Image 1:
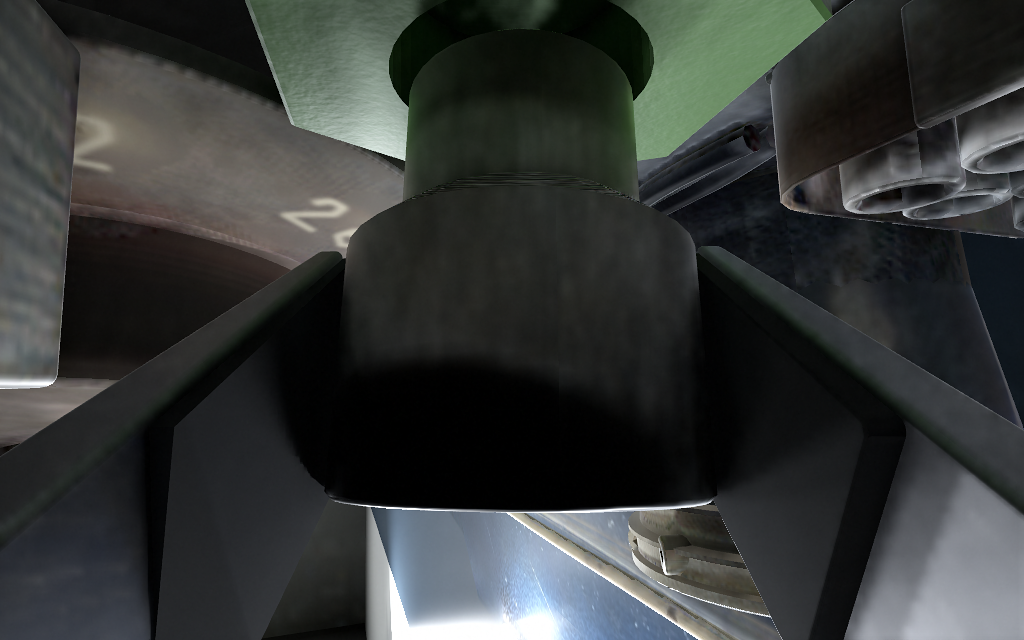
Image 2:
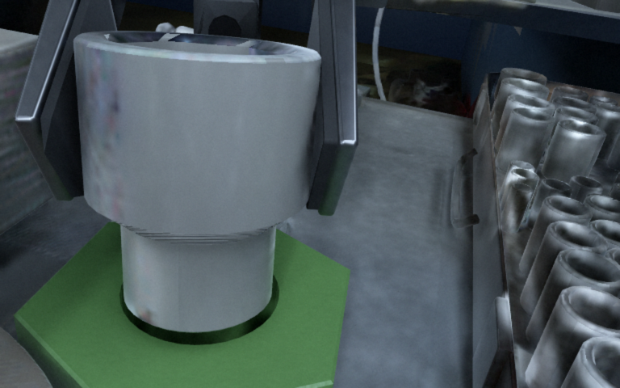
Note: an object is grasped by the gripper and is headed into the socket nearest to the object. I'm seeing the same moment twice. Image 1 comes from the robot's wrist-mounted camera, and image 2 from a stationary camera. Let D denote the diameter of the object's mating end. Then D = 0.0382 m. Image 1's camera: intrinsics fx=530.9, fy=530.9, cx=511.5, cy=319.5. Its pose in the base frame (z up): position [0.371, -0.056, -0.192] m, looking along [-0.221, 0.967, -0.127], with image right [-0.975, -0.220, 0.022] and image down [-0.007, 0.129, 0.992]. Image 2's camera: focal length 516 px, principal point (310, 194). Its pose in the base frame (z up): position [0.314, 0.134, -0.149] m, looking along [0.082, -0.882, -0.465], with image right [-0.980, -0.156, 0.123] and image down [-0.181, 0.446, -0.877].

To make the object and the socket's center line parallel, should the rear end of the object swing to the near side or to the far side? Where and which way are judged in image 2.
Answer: near side
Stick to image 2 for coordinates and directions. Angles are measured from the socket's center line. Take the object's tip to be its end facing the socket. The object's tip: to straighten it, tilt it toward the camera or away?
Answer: Away, by 8°.
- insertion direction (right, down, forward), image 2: [-0.12, 0.88, 0.47]
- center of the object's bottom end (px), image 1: (520, 111)
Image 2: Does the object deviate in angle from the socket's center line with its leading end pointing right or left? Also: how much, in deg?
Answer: right, 1 degree
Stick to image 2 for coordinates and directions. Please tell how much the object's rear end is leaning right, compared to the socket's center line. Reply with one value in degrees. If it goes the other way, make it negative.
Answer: -1
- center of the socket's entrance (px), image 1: (520, 81)
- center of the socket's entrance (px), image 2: (202, 288)
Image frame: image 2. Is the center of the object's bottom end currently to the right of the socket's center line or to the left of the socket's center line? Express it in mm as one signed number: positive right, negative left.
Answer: -0.5
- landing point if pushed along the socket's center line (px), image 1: (520, 96)
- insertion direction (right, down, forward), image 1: [-0.02, -0.99, 0.13]
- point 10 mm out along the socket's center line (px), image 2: (202, 258)
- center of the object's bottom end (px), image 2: (200, 291)
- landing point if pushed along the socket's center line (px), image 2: (199, 299)
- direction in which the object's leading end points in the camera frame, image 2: [-0.09, 0.93, 0.35]
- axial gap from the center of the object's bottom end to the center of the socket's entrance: 2.7 mm
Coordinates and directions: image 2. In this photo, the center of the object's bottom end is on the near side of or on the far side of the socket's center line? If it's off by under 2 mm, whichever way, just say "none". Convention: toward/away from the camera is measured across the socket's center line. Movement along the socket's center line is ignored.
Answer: near side
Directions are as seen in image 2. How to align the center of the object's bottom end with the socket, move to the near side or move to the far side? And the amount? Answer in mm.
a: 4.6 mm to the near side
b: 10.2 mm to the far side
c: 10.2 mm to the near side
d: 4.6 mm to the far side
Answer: d
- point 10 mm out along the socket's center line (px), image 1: (522, 138)
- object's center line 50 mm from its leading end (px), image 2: (202, 104)
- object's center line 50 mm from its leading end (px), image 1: (520, 398)
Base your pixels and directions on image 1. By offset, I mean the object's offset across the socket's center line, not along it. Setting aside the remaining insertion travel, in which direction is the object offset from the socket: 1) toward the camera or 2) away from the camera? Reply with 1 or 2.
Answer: 2
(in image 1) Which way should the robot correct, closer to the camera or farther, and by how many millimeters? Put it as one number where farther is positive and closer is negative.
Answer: -4.6 mm
